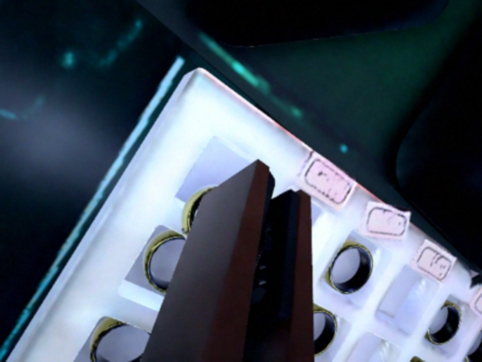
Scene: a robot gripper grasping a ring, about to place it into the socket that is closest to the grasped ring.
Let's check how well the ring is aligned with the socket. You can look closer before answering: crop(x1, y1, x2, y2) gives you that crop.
crop(100, 112, 350, 362)
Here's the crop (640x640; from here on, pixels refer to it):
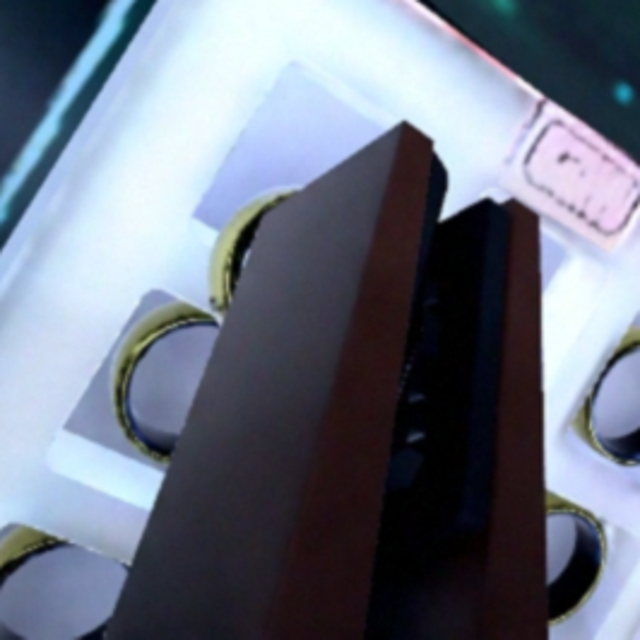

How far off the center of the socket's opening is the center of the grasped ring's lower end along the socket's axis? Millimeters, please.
3.9 mm

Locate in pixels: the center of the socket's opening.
[321, 191]

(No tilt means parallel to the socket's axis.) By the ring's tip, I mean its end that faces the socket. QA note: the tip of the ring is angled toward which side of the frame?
Left

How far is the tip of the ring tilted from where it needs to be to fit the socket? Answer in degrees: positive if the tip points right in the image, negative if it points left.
-8°

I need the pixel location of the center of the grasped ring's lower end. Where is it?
[289, 272]

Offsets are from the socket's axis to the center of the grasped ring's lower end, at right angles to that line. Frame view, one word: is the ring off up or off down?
down

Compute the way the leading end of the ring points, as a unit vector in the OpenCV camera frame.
[-0.46, -0.06, 0.89]

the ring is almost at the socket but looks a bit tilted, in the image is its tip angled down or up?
its tip is angled down.

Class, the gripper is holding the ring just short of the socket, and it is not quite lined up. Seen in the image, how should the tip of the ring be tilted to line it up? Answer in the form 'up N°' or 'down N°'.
up 6°

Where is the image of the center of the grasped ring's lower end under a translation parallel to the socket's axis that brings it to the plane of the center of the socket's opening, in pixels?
[282, 264]

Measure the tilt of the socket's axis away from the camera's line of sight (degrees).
21°

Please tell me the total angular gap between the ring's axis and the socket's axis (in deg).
10°
